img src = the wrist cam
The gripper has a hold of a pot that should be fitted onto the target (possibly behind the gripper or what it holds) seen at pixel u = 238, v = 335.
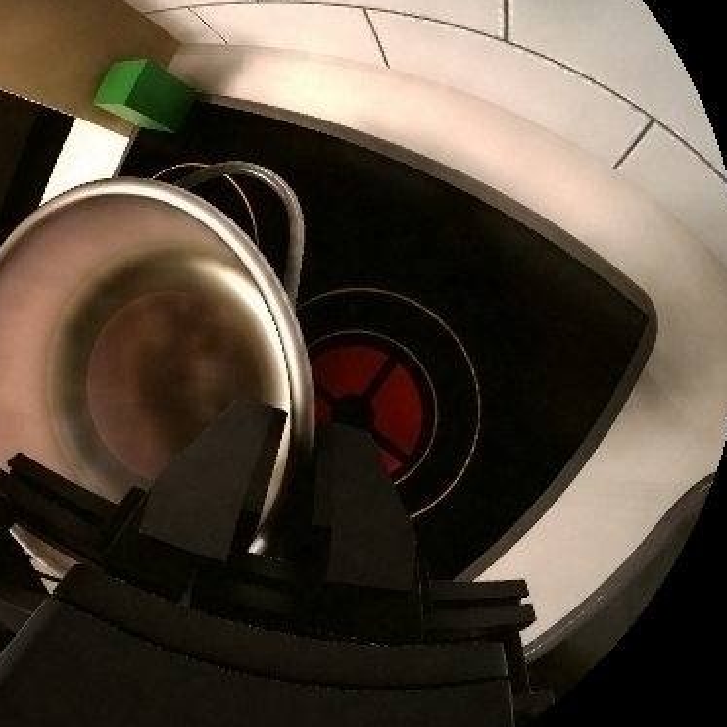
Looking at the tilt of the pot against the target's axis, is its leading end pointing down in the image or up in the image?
Down
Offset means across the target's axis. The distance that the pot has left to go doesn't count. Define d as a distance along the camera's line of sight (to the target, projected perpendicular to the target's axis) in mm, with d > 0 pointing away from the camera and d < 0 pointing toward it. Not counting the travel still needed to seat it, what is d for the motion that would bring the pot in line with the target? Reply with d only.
-19
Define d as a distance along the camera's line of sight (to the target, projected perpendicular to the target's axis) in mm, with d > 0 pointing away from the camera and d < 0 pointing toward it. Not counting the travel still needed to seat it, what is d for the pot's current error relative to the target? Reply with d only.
19
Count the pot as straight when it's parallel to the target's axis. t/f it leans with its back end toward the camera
true
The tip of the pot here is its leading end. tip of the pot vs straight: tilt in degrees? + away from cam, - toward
+18°
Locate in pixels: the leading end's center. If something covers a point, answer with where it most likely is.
(163, 389)
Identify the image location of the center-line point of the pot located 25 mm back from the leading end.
(126, 394)
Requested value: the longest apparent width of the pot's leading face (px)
238
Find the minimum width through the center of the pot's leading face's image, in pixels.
211
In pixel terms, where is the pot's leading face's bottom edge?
(177, 505)
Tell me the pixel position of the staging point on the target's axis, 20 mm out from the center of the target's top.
(207, 336)
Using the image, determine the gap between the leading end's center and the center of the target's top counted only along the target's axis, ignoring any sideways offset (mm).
27
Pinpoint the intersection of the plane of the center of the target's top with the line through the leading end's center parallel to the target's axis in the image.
(207, 382)
